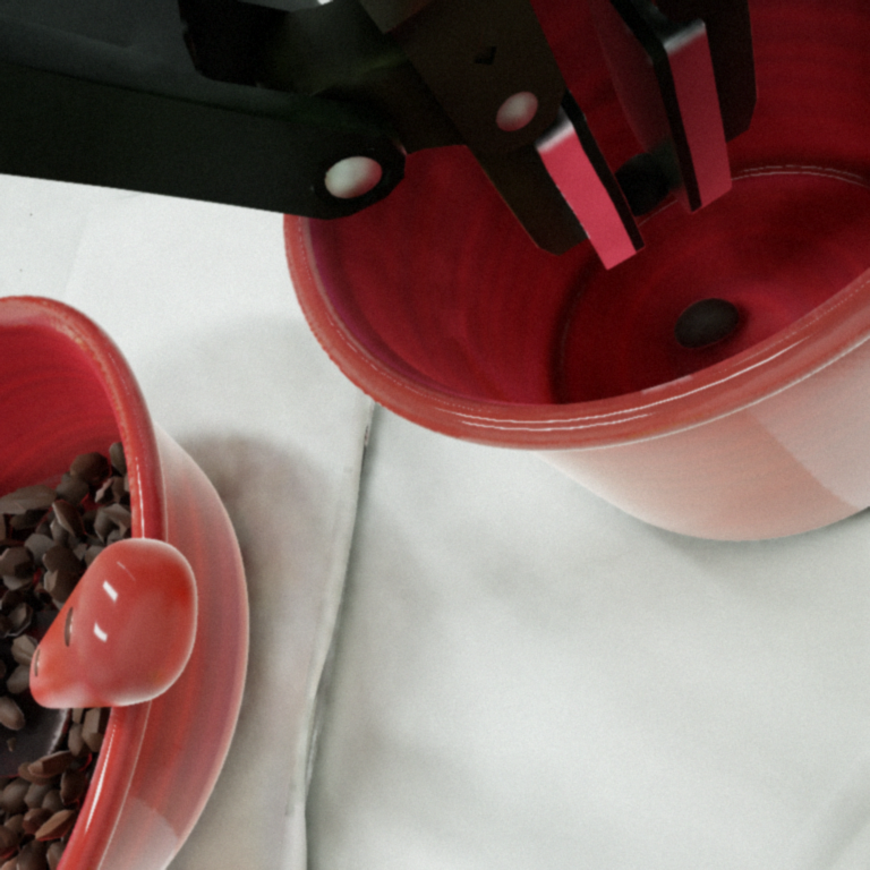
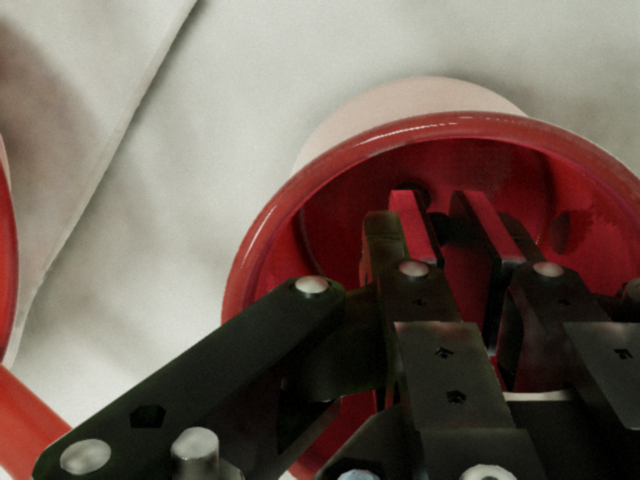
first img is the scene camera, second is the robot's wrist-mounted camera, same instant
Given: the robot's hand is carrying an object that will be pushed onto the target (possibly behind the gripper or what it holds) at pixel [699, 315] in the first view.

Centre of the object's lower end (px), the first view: (642,191)
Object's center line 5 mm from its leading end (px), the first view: (633,175)
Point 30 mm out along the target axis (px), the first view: (651,237)
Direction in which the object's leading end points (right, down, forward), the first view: [0.47, 0.24, 0.85]
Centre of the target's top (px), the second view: (410,200)
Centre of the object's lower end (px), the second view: (431,226)
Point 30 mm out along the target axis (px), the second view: (417,240)
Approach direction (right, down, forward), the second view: [0.05, -0.38, 0.92]
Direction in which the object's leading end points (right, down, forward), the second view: [0.04, -0.46, 0.89]
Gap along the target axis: 3.41 cm
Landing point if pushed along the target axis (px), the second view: (420,182)
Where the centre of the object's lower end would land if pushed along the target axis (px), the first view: (697,287)
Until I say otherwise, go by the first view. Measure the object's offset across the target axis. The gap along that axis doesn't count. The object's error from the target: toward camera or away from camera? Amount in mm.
Away from camera, 5.5 mm.
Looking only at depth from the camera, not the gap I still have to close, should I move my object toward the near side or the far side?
Toward the near side.
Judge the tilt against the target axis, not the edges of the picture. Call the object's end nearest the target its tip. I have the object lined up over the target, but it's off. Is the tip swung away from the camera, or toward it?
Away from the camera.
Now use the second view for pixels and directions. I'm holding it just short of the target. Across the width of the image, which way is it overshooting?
To the right.
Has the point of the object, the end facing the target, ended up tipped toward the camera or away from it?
Toward the camera
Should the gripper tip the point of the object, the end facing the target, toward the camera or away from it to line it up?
Away from it
